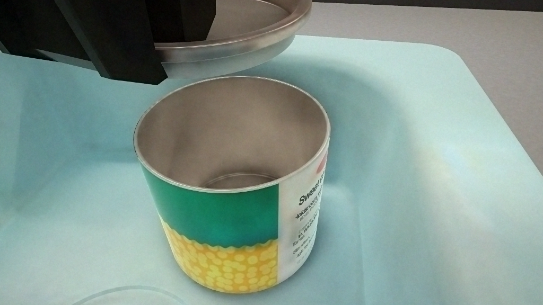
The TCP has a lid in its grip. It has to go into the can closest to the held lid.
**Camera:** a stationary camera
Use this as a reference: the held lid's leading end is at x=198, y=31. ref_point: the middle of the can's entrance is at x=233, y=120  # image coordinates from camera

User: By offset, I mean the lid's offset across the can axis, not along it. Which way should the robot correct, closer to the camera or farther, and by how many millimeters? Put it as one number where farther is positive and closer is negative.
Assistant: -8.9 mm

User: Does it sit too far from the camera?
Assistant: Yes.

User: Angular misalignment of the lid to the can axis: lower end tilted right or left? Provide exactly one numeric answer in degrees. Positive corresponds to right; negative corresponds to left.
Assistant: +0.3

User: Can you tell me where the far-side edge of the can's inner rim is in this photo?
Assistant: x=226, y=77

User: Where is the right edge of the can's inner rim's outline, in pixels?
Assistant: x=322, y=110

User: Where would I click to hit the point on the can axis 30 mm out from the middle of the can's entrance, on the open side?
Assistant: x=224, y=22

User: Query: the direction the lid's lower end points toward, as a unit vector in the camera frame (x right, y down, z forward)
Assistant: [0.01, 0.75, 0.66]

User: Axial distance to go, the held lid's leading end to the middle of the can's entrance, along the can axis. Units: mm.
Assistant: 25.0 mm

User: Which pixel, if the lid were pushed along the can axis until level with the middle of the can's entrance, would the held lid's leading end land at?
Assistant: x=210, y=107

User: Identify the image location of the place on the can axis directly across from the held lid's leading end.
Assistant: x=225, y=42

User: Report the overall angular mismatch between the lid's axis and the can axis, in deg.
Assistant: 0.8 deg
